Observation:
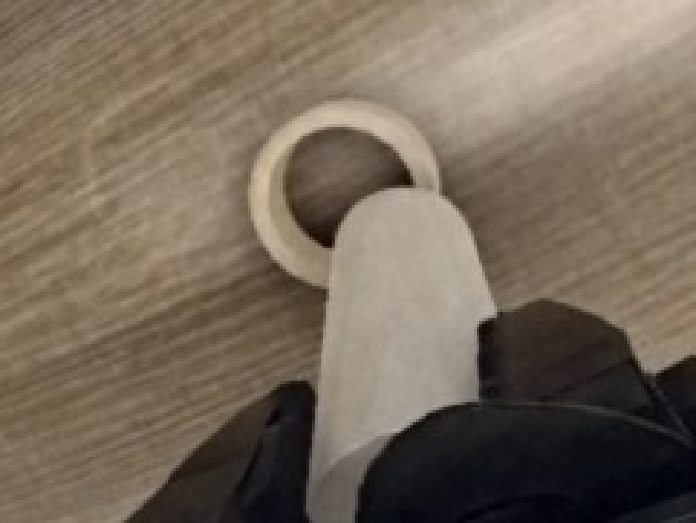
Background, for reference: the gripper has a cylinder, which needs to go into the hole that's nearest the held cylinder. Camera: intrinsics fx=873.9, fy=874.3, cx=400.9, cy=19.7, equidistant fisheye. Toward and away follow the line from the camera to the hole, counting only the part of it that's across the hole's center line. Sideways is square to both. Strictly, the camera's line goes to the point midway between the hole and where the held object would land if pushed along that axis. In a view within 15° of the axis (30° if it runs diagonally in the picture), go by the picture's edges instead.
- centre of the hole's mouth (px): (341,201)
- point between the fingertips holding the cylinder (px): (425,419)
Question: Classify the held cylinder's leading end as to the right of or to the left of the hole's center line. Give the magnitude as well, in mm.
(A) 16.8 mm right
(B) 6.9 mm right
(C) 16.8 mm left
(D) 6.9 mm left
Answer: A
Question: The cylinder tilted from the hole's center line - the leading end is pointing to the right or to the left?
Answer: left
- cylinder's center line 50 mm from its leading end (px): (414,362)
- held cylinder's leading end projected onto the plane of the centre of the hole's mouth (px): (404,248)
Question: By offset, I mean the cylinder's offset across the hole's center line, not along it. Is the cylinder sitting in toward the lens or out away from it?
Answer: out
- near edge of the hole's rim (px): (374,135)
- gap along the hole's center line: 2.7 mm
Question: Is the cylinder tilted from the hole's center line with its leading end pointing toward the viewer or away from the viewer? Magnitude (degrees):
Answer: toward, 1°
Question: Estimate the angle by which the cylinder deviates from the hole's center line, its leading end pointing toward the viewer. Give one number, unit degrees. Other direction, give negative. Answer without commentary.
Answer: 1
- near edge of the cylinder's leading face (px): (434,192)
